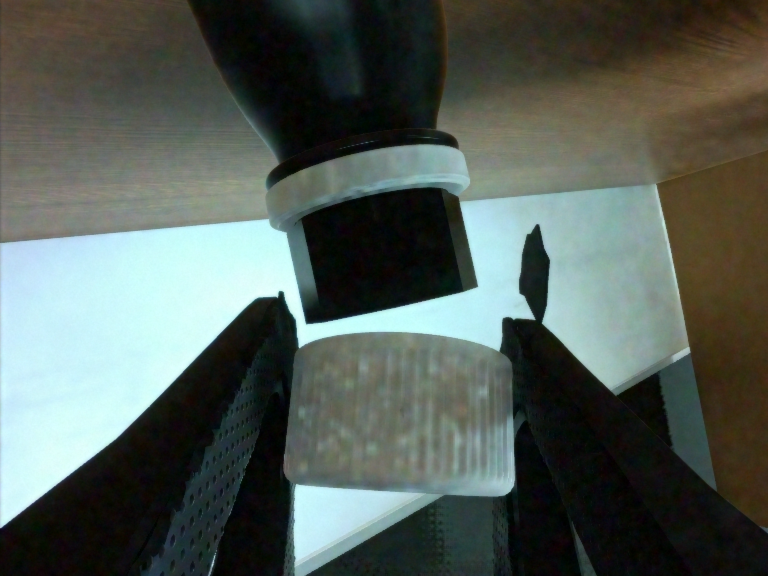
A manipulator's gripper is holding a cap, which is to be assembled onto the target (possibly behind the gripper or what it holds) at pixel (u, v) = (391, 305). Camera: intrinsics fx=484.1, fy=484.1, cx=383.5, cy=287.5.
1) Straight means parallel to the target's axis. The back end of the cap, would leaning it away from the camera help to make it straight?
Yes
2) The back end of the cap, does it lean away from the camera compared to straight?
No
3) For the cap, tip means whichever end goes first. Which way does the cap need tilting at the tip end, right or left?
Left
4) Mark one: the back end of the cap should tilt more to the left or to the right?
right
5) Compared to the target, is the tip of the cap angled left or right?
Right.
